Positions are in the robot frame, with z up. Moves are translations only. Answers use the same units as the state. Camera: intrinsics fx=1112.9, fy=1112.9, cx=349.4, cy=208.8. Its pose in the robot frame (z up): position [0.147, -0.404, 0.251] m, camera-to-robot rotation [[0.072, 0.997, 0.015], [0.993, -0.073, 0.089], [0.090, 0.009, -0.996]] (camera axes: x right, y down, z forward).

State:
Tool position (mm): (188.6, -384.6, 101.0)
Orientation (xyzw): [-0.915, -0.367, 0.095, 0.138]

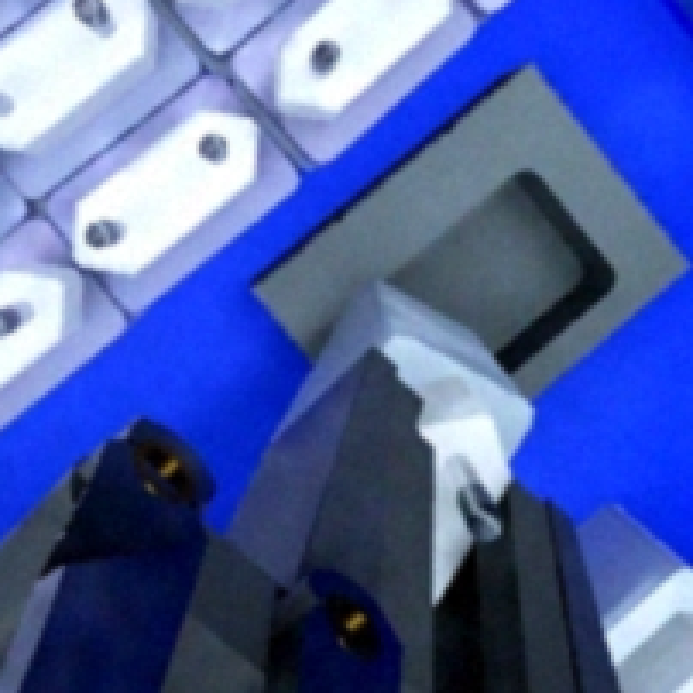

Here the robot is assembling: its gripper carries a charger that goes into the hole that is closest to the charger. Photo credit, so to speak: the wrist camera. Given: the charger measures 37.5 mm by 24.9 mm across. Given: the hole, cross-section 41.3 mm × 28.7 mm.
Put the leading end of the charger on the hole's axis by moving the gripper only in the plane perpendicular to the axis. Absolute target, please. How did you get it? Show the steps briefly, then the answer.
Now at (188.6, -384.6, 101.0)
Move by (-16.5, 23.3, 0.0)
x: 188.6 - 16.5 = 172.1
y: -384.6 + 23.3 = -361.3
z: 101.0 + 0.0 = 101.0
Final answer: (172.1, -361.3, 101.0)

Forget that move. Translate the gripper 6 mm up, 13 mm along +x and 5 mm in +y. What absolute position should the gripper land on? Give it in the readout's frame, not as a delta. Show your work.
Now at (188.6, -384.6, 101.0)
Move by (13.0, 5.0, 6.0)
x: 188.6 + 13.0 = 201.6
y: -384.6 + 5.0 = -379.6
z: 101.0 + 6.0 = 107.0
Final answer: (201.6, -379.6, 107.0)

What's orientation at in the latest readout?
[-0.915, -0.367, 0.095, 0.138]
